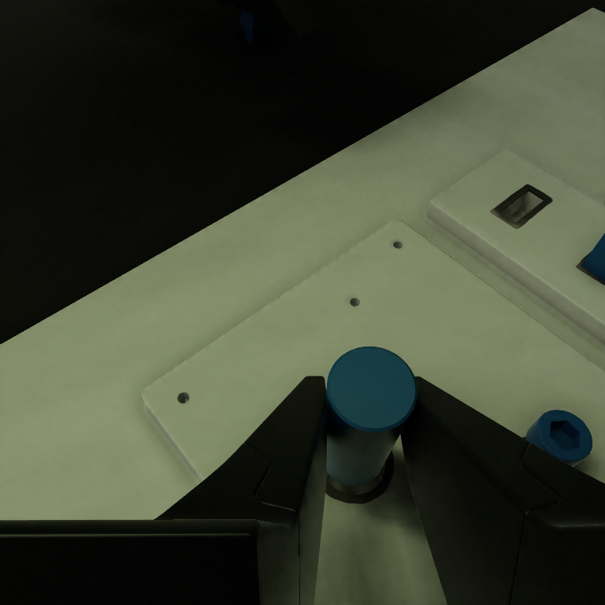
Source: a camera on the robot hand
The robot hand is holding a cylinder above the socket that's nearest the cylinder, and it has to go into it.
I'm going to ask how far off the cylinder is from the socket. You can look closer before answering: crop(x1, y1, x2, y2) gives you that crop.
crop(240, 330, 470, 560)
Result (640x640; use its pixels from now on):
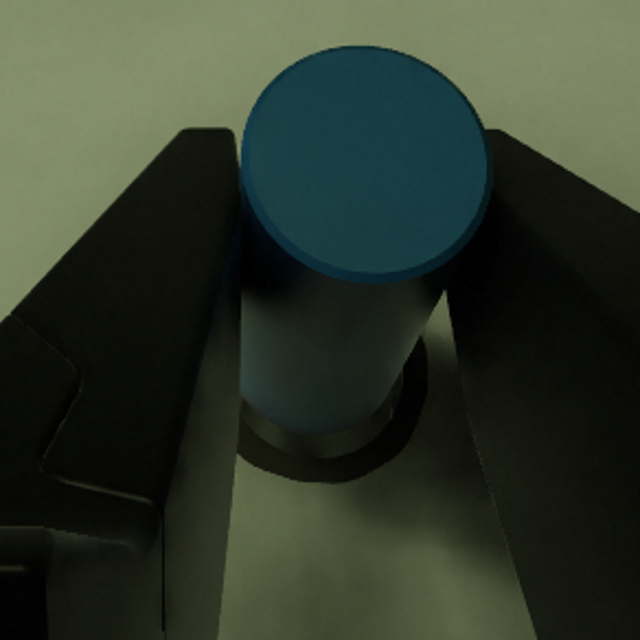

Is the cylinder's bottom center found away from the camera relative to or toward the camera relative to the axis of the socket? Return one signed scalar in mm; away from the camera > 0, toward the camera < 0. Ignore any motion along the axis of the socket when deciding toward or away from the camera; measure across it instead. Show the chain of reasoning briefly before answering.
Bottom at [312, 346], socket at [313, 366]
Gap along the axis ≈ 4.6 mm
Pushed straight in, it lands at [307, 362]
Its miss has a component of 1.1 px away from the camera
Scale that way ≈ 10.19 px/mm
Offset = 1.1 / 10.19 = 0.1 mm
=> 0.1

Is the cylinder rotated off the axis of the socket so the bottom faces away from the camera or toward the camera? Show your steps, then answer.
Bottom at [312, 346]
30 mm back along its center line: [340, 248]
If it were straight, that would be at [349, 213]
The difference has a component of 35.4 px toward the camera
At about 12.21 px/mm, that's 35.4 / 12.21 = 2.9 mm
Its tail end leans asin(2.9 / 30) = 6° that way, so its bottom points away from the camera
=> Away
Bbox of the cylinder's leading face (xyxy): [225, 261, 398, 436]
